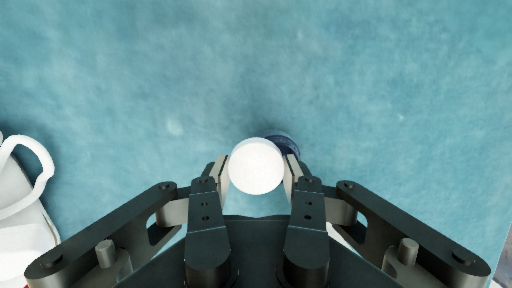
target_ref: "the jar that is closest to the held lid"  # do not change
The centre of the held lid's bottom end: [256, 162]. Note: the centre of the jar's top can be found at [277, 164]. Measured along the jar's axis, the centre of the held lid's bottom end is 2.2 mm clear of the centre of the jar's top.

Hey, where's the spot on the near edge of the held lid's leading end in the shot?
[248, 138]
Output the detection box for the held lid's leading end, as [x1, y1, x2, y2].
[229, 137, 283, 186]
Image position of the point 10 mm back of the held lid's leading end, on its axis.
[256, 168]
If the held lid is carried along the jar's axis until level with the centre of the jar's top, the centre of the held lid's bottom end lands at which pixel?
[256, 161]
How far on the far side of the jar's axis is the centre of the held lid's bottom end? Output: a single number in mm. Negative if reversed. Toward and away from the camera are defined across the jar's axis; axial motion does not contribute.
-8
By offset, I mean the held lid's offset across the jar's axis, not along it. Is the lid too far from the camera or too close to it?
Too close to the camera, by 8 mm.
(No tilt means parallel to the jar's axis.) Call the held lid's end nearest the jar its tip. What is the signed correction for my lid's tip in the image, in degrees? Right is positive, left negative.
-4°
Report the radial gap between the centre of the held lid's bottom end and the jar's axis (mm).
17
